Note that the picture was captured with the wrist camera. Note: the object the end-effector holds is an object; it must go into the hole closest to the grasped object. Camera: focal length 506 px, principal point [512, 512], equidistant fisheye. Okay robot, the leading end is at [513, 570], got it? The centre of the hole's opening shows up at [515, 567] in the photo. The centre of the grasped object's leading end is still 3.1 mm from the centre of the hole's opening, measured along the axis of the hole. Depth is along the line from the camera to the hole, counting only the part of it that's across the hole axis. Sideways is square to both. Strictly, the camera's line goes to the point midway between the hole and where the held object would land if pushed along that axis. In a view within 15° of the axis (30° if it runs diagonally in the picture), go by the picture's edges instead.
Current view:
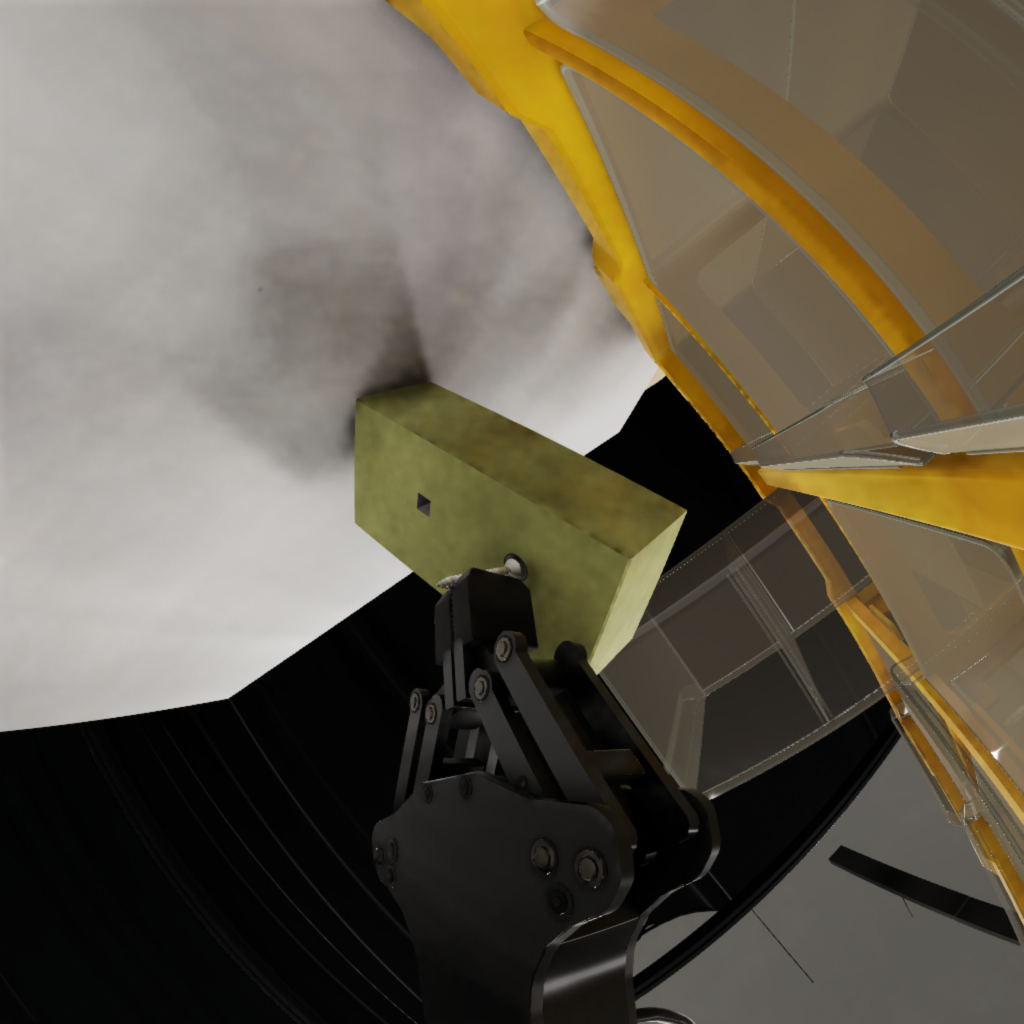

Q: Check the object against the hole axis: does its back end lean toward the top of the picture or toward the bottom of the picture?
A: Up
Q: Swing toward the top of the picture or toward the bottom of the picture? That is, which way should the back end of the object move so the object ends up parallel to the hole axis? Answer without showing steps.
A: Down
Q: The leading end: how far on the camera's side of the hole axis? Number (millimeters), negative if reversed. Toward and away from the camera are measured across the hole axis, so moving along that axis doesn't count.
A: 2.3
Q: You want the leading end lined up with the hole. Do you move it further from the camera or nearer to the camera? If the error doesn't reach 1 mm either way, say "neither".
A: Further
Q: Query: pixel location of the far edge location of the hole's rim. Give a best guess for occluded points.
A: [507, 572]
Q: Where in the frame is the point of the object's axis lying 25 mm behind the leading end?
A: [437, 585]
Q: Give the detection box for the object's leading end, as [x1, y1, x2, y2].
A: [505, 558, 522, 582]
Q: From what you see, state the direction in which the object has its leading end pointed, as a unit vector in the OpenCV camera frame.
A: [0.72, -0.06, 0.69]
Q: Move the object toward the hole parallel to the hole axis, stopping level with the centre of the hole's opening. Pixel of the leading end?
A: [521, 566]
